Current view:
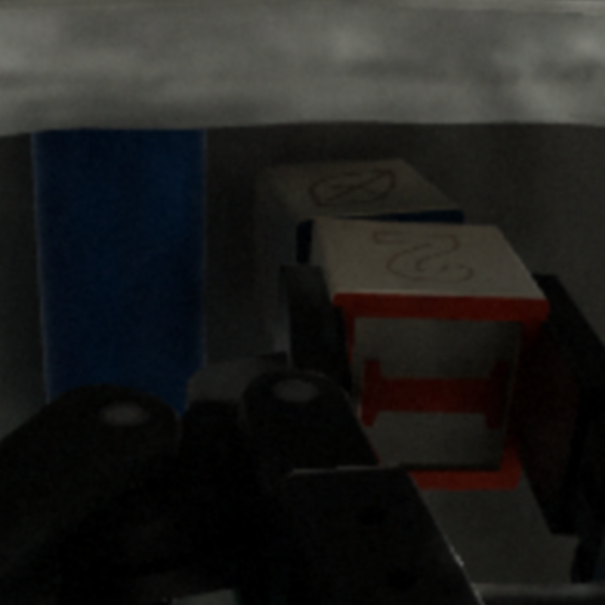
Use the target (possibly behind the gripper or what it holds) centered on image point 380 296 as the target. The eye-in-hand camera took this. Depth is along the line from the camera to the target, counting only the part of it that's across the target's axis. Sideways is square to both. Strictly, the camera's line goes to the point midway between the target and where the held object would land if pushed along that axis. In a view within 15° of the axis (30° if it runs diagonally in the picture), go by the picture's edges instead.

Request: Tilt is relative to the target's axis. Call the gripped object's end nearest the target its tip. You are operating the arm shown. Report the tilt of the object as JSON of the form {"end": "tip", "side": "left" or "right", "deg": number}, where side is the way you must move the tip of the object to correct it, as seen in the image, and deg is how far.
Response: {"end": "tip", "side": "left", "deg": 9}

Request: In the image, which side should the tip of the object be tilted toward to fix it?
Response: Left

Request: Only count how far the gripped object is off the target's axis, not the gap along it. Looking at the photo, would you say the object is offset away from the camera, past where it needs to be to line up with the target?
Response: No

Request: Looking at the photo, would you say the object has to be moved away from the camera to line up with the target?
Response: Yes

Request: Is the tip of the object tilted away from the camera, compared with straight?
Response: Yes

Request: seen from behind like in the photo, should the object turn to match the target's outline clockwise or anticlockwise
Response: anticlockwise

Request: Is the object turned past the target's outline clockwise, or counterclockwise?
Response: clockwise

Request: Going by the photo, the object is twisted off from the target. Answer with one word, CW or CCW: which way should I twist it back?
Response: CCW
